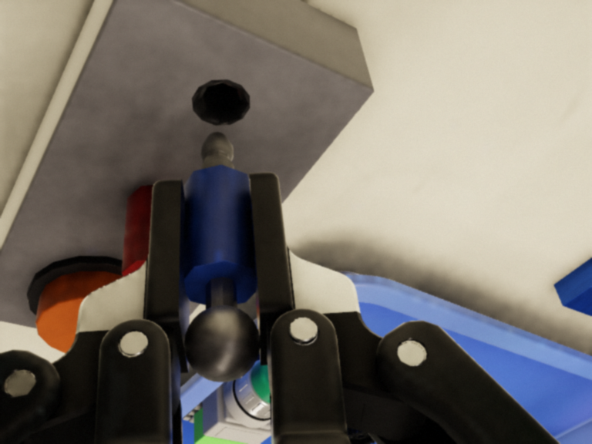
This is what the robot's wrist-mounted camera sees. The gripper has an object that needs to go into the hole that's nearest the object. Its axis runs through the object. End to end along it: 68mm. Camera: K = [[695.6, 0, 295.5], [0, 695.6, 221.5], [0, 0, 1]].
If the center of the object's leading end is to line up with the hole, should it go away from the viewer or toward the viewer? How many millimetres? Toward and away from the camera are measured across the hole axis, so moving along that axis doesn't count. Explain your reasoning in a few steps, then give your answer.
Leading end at [216, 138], hole at [221, 103]
Gap along the axis ≈ 11.2 mm
Pushed straight in, it lands at [215, 110]
Its miss has a component of 7.1 px away from the viewer
Scale that way ≈ 2.99 px/mm
Offset = 7.1 / 2.99 = 2.4 mm
=> 2.4 mm toward
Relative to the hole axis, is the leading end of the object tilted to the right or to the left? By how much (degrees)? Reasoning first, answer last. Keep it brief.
Leading end at [216, 138]
50 mm back along its center line: [221, 301]
If it were straight, that would be at [223, 300]
The difference has a component of 2.3 px to the left
At about 4.86 px/mm, that's 2.3 / 4.86 = 0.5 mm
Its tail end leans asin(0.5 / 50) = 1° that way, so its leading end points to the right
=> 1° right
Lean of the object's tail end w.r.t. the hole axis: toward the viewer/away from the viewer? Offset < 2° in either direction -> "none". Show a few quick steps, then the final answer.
Leading end at [216, 138]
50 mm back along its center line: [221, 301]
If it were straight, that would be at [223, 300]
The difference has a component of 0.9 px away from the viewer
At about 2.8 px/mm, that's 0.9 / 2.8 = 0.3 mm
Its tail end leans asin(0.3 / 50) = 0° that way
=> none
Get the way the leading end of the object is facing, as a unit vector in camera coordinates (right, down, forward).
[-0.09, -0.75, 0.65]
